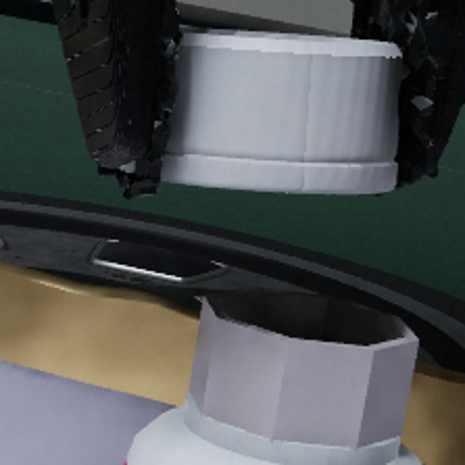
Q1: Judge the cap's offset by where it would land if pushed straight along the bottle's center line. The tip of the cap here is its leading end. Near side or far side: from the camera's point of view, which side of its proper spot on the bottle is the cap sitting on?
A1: Near side

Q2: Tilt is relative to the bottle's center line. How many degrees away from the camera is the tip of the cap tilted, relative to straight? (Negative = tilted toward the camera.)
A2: -6°

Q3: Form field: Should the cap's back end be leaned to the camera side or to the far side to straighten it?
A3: The back end should be leaned 6° to the camera side.

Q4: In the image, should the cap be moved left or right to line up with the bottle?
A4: Right

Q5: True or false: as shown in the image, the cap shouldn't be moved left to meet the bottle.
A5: True

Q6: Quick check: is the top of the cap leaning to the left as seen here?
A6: Yes.

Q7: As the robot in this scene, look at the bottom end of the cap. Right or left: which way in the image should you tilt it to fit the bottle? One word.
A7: left

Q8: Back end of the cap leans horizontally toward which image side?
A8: Left
